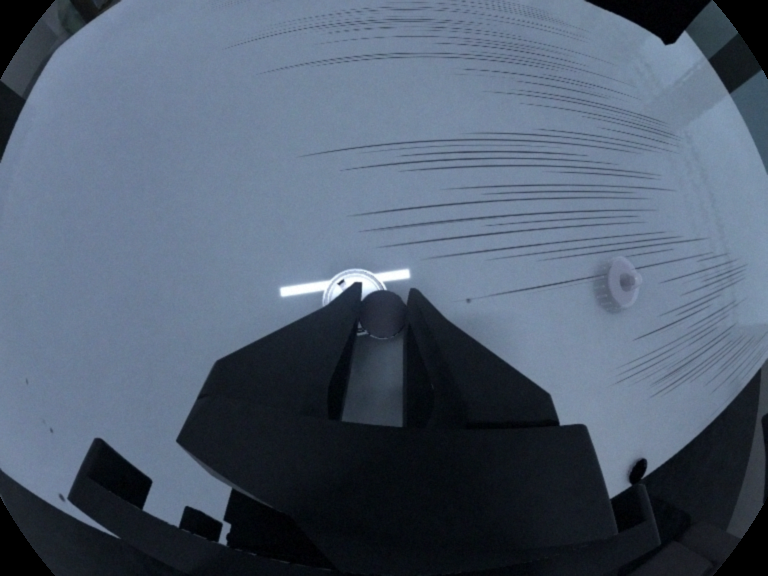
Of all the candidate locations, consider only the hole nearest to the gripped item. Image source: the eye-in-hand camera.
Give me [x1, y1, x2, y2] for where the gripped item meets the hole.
[280, 210, 480, 410]
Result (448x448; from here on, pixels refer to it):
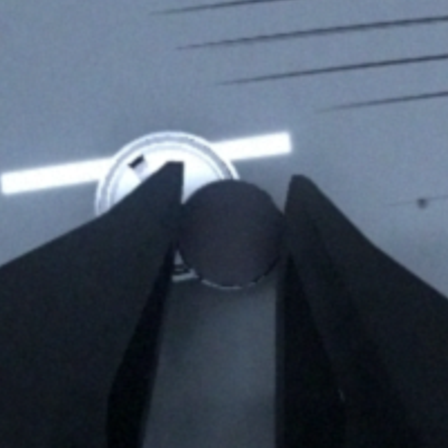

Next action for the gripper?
Tilt the gripped item's back end 10° down in the image, pivoting on its lower end. Shift the gripped item 11.6 mm left and 6.1 mm up in the image. Then push it straight in.
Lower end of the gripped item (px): (229, 235)
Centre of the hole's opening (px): (167, 202)
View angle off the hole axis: 6°
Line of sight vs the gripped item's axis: 12°
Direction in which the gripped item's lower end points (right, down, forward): [-0.06, 0.29, 0.96]
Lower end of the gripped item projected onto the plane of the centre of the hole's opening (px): (229, 235)
